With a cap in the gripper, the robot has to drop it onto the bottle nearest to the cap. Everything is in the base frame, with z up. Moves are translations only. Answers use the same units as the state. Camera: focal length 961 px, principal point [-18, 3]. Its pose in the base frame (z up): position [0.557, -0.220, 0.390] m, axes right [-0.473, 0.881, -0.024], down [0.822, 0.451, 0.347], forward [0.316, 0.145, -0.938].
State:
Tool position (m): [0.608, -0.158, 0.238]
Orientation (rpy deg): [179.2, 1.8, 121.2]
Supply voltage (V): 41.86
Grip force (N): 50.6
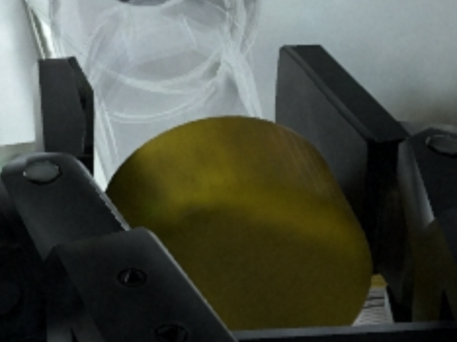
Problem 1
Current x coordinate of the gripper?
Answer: 0.608 m
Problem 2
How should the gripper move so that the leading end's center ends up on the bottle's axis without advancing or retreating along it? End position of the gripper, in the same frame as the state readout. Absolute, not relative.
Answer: [0.607, -0.159, 0.238]
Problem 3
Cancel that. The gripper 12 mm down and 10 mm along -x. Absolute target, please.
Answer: [0.598, -0.158, 0.226]
